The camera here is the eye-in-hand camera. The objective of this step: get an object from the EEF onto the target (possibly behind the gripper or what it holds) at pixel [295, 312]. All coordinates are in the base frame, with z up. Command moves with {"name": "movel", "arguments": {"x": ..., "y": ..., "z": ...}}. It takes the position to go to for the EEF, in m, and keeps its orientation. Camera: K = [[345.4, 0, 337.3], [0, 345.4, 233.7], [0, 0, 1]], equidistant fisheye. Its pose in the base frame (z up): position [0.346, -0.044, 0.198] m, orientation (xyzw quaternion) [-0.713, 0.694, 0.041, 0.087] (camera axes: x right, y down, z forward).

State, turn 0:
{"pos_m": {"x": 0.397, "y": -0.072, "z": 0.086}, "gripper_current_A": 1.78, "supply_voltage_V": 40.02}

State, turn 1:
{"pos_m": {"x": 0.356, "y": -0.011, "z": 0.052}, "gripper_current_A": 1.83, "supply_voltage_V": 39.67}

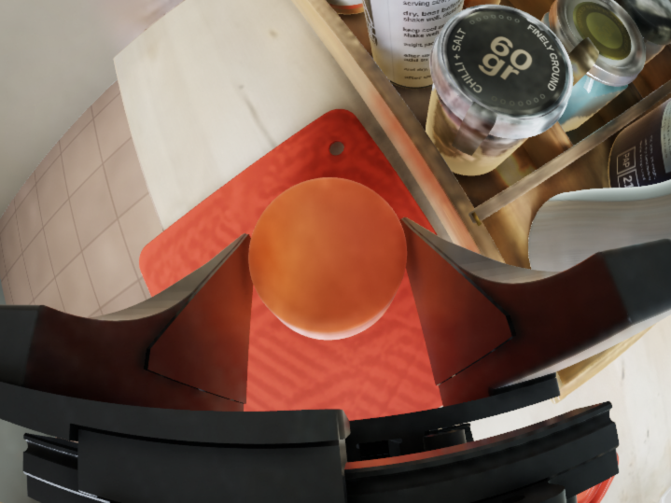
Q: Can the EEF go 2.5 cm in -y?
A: {"name": "movel", "arguments": {"x": 0.356, "y": -0.036, "z": 0.052}}

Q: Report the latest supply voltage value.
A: 39.67 V

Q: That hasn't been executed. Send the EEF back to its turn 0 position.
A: {"name": "movel", "arguments": {"x": 0.397, "y": -0.072, "z": 0.086}}

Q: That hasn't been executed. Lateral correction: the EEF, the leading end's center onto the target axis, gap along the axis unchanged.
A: {"name": "movel", "arguments": {"x": 0.329, "y": 0.012, "z": 0.052}}
